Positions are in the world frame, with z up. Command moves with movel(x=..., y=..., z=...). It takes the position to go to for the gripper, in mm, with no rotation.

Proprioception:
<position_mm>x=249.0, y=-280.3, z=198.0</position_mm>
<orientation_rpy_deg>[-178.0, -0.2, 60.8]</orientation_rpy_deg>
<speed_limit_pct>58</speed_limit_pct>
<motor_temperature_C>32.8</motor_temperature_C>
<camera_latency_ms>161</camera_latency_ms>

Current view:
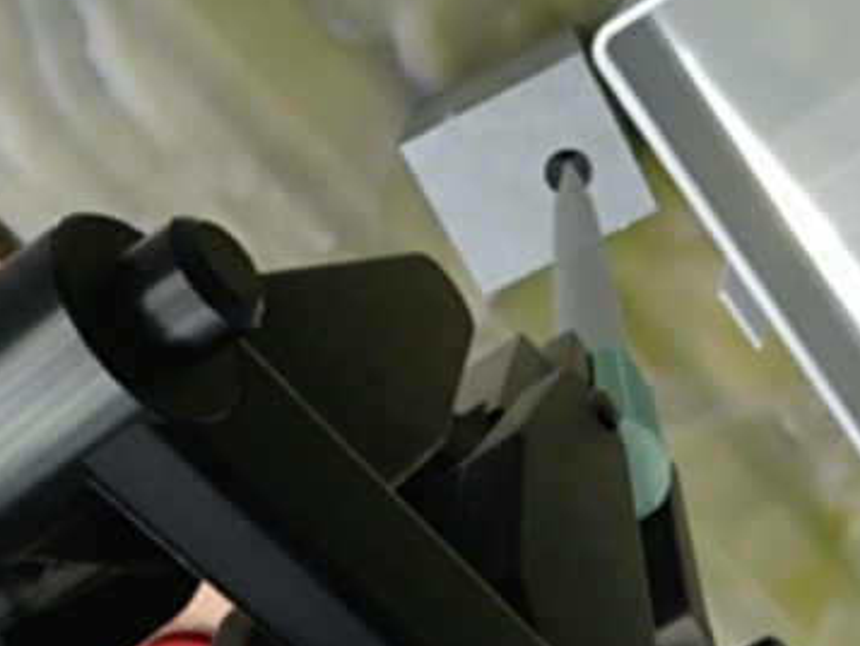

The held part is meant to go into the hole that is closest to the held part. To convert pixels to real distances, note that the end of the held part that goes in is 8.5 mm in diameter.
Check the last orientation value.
[-178.0, -0.2, 60.8]
